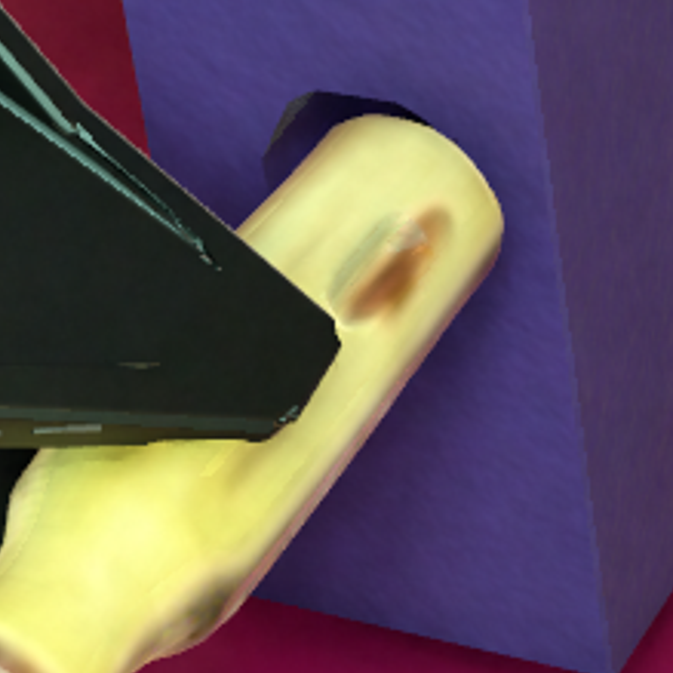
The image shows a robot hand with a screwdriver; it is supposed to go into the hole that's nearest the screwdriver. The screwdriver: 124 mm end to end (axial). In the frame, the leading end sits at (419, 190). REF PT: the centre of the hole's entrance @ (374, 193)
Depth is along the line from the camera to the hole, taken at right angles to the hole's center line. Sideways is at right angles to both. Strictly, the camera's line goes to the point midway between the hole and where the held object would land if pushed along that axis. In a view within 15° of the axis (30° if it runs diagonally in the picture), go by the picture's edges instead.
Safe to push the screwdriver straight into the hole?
No. Tilt the screwdriver's tail end 2.1 deg right and 4.9 deg towards the camera, pivoting on its leading end. Shift the screwdriver 2.8 mm left and 5.2 mm away from the camera. Then guide it straight in.

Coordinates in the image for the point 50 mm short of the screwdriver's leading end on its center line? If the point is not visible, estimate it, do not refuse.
(93, 580)

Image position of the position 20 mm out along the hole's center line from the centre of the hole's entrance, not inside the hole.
(265, 336)

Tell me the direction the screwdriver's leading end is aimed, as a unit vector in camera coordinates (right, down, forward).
[0.48, -0.62, 0.62]

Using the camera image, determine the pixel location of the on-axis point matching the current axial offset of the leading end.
(365, 204)

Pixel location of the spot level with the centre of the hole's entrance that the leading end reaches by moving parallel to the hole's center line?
(428, 179)
